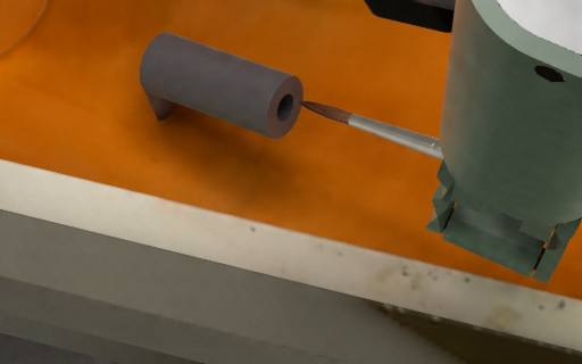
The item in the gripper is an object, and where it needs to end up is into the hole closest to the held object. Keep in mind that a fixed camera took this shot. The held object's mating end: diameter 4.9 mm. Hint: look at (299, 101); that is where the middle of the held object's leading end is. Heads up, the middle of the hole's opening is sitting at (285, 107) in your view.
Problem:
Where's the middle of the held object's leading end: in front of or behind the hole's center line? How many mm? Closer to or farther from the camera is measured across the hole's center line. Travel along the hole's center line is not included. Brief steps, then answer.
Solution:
Leading end at (299, 101), hole at (285, 107)
Gap along the axis ≈ 1.8 mm
Pushed straight in, it lands at (294, 100)
Its miss has a component of 6.2 px away from the viewer
Scale that way ≈ 1.57 px/mm
Offset = 6.2 / 1.57 = 3.9 mm
Answer: Behind, 3.9 mm
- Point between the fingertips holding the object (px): (526, 175)
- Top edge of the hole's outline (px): (290, 93)
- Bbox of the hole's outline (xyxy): [276, 93, 293, 121]
